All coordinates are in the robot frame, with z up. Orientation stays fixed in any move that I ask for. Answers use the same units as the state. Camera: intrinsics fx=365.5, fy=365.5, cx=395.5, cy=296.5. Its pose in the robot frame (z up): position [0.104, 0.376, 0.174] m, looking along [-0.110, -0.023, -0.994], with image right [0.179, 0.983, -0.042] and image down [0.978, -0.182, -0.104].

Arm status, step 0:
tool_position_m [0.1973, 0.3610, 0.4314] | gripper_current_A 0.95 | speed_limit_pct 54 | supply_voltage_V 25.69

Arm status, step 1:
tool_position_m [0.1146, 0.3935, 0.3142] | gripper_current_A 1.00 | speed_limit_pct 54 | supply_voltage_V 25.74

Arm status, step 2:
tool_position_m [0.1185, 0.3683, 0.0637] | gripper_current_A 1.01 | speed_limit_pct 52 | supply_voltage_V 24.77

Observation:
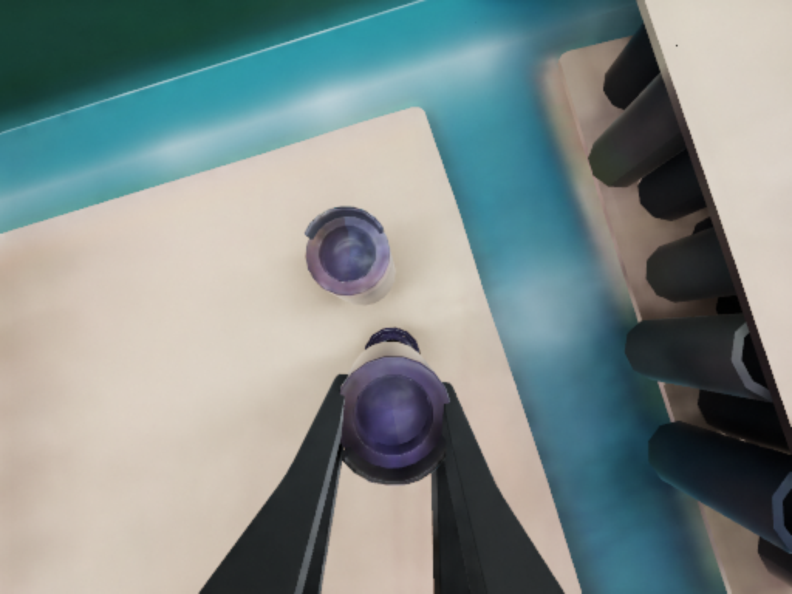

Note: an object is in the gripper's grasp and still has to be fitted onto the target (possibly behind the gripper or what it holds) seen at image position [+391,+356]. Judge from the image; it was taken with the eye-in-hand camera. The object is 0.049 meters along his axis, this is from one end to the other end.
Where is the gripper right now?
[0.1185, 0.3683, 0.0637]

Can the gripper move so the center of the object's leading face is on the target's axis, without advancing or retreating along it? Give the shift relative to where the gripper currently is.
[-0.0084, 0.0010, 0.0000]

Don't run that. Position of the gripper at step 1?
[0.1146, 0.3935, 0.3142]

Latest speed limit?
52%
